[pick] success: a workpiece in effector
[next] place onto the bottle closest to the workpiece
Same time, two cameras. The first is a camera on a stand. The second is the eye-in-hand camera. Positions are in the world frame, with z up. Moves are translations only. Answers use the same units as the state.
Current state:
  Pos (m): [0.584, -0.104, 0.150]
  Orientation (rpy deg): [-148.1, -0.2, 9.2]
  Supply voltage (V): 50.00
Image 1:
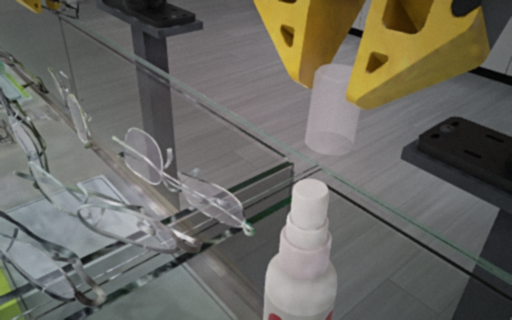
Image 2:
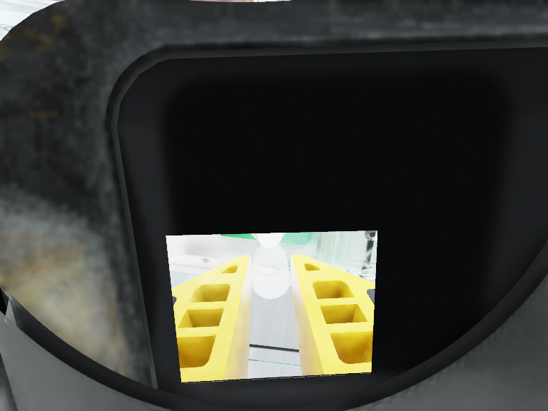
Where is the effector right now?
[0.584, -0.104, 0.150]
